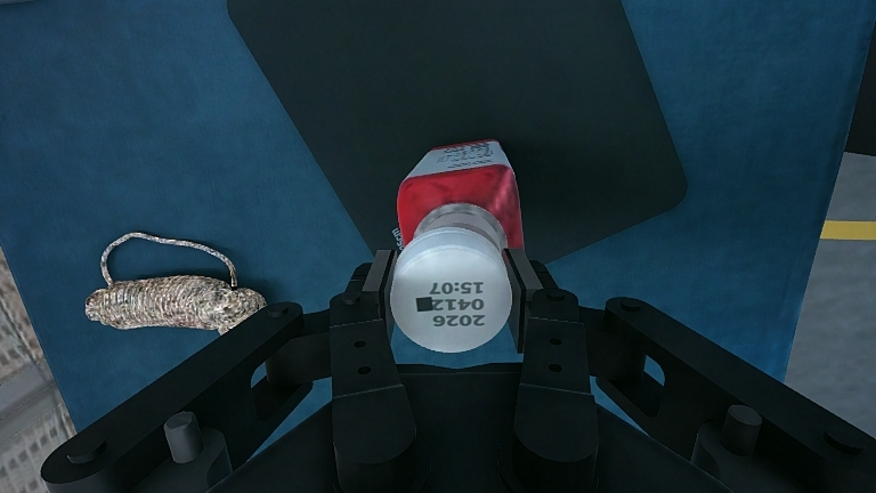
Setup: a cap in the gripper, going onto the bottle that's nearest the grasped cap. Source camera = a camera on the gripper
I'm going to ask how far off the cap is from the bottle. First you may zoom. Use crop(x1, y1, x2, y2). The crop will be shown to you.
crop(390, 180, 570, 360)
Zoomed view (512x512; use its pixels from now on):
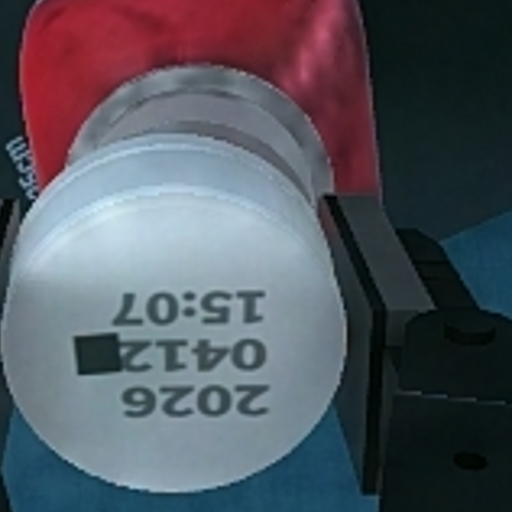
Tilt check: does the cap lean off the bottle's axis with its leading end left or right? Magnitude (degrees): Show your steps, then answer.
Leading end at [170, 283]
10 mm back along its center line: [172, 322]
If it were straight, that would be at [164, 318]
The difference has a component of 8.4 px right
At about 8.49 px/mm, that's 8.4 / 8.49 = 1.0 mm
Its rear end leans asin(1.0 / 10) = 6° that way, so its leading end points left
Answer: 6° left
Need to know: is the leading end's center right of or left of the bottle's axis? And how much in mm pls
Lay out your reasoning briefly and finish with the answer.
Leading end at [170, 283], bottle at [192, 242]
Gap along the axis ≈ 12.2 mm
Pushed straight on, it lands at [176, 247]
Its miss has a component of 15.3 px left
Scale that way ≈ 7.42 px/mm
Offset = 15.3 / 7.42 = 2.1 mm
Answer: 2.1 mm left
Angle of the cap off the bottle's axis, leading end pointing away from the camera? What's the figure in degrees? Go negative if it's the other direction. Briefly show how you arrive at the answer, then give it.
If it were straight, the cap would be seen about 24° from end-on
It's seen about 27° from end-on
Its rear end leans 27 - 24 = 3° farther from the camera, so its leading end points closer to the camera
Answer: -3
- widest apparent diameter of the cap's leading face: 320 px
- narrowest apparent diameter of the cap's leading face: 287 px
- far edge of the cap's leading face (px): [149, 420]
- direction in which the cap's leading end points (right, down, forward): [0.00, -0.38, 0.92]
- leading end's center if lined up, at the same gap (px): [187, 278]
